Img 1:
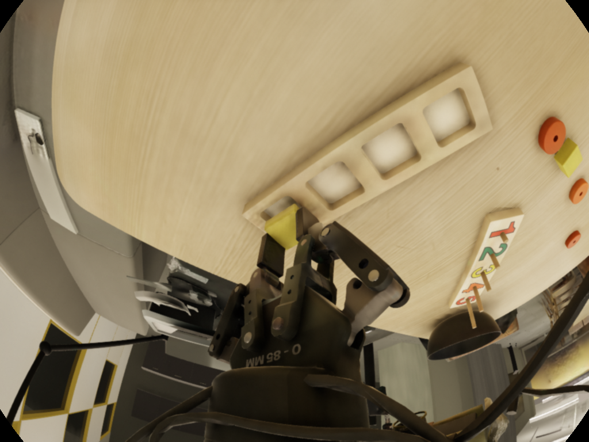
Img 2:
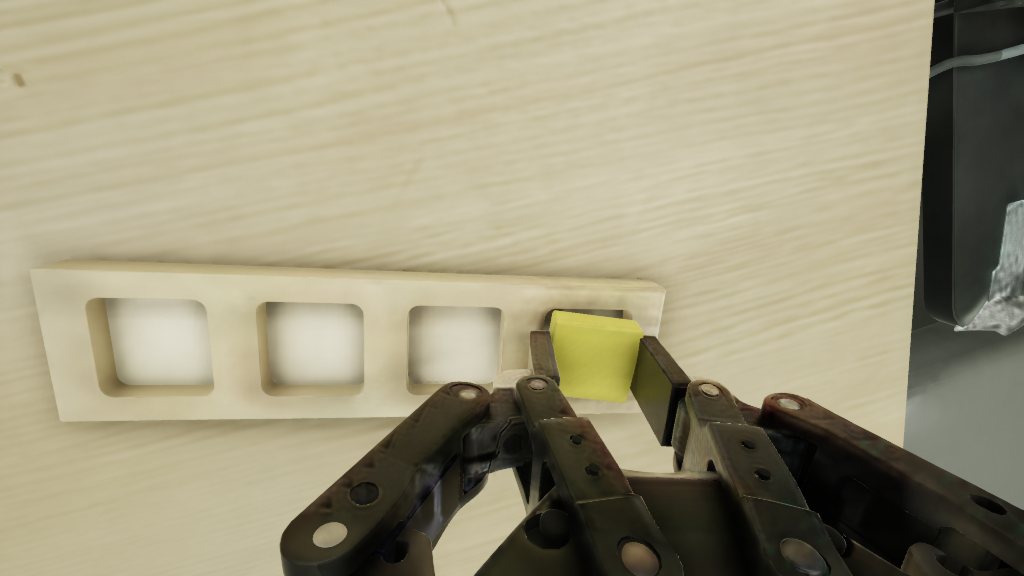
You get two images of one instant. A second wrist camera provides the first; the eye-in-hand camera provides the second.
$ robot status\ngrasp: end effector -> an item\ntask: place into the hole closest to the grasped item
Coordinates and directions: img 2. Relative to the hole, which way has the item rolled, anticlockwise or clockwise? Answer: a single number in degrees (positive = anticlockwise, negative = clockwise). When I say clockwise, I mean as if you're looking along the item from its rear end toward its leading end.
-4
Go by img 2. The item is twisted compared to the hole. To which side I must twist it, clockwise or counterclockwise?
Counterclockwise
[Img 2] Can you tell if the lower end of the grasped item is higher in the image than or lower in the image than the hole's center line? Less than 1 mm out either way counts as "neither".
Higher
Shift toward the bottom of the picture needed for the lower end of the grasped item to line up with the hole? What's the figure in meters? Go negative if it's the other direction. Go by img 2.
0.0036
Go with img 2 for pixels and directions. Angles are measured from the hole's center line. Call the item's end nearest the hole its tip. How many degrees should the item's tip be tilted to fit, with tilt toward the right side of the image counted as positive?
-7°
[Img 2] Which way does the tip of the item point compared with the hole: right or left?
Right
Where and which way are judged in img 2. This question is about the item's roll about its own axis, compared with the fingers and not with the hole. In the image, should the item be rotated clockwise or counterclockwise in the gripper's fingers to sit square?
counterclockwise
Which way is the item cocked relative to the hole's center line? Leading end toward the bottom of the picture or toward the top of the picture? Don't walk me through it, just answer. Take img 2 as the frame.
Up
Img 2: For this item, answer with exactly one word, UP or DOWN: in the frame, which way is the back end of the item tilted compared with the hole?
DOWN
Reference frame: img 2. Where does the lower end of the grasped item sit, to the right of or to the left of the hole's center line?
Left
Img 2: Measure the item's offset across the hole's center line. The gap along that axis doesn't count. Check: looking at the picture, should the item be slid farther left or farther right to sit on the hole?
Farther right
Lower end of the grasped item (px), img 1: (290, 223)
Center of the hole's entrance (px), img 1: (286, 217)
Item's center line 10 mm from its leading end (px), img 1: (290, 231)
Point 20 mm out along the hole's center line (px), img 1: (284, 234)
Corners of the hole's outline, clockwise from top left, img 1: (257, 214), (287, 194), (316, 220), (286, 237)
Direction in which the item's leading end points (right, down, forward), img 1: [0.02, -0.60, 0.80]
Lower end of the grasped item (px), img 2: (586, 350)
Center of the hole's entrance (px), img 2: (585, 352)
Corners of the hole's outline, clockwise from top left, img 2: (545, 307), (634, 310), (621, 393), (536, 394)
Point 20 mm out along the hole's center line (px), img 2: (602, 375)
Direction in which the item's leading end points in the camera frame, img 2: [-0.03, -0.32, 0.95]
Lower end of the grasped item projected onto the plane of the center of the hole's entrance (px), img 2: (582, 344)
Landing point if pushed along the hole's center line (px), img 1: (291, 219)
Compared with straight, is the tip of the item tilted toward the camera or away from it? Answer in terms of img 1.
The tip is tilted 8° away from the camera.
